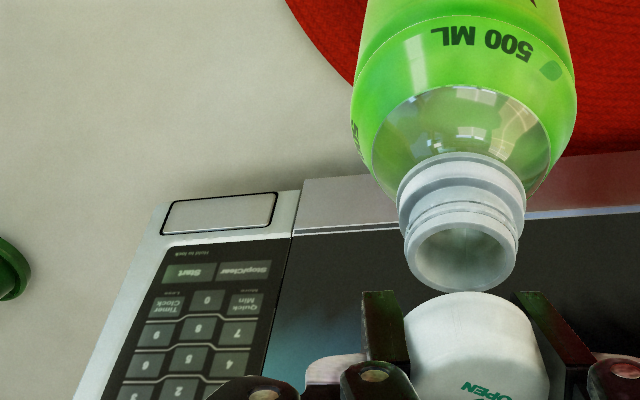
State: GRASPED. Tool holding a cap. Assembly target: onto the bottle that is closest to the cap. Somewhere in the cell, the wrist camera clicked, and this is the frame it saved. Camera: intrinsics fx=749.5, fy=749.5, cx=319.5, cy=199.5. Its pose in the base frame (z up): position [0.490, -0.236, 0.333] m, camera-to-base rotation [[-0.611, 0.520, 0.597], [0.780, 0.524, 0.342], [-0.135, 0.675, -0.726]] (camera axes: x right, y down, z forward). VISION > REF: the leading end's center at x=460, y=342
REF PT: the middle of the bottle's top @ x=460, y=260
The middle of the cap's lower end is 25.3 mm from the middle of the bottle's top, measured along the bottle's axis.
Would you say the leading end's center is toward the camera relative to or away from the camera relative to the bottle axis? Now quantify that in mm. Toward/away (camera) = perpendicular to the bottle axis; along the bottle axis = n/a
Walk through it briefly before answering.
Leading end at x=460, y=342, bottle at x=460, y=260
Gap along the axis ≈ 25.3 mm
Pushed straight on, it lands at x=460, y=254
Its miss has a component of 5.9 px toward the camera
Scale that way ≈ 2.92 px/mm
Offset = 5.9 / 2.92 = 2.0 mm
Final answer: 2.0 mm toward
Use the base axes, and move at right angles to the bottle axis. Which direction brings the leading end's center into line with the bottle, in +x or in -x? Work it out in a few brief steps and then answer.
Move right ≈ 0.0 mm, along [-0.71, 0.70, 0.00]
Move away from the camera ≈ 2.0 mm, along [0.70, 0.71, 0.00]
x: 0.0 × -0.71 + 2.0 × 0.7 = 1.4 mm
Final answer: +x
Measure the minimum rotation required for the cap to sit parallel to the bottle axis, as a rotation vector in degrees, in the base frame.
[1, 11, 0]
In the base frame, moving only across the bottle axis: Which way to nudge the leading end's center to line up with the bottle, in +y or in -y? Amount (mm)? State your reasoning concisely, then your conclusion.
Move right ≈ 0.0 mm, along [-0.71, 0.70, 0.00]
Move away from the camera ≈ 2.0 mm, along [0.70, 0.71, 0.00]
y: 0.0 × 0.7 + 2.0 × 0.71 = 1.4 mm
Final answer: 1.4 mm +y
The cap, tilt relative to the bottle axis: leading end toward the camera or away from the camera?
Away
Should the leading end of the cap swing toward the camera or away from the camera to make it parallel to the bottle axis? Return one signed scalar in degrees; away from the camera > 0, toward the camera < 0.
-7
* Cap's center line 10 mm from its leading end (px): x=468, y=378
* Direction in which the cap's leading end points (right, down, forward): [0.00, -0.57, 0.82]
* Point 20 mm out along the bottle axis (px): x=460, y=327
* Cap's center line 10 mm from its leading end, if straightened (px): x=461, y=382
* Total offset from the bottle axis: 2.0 mm
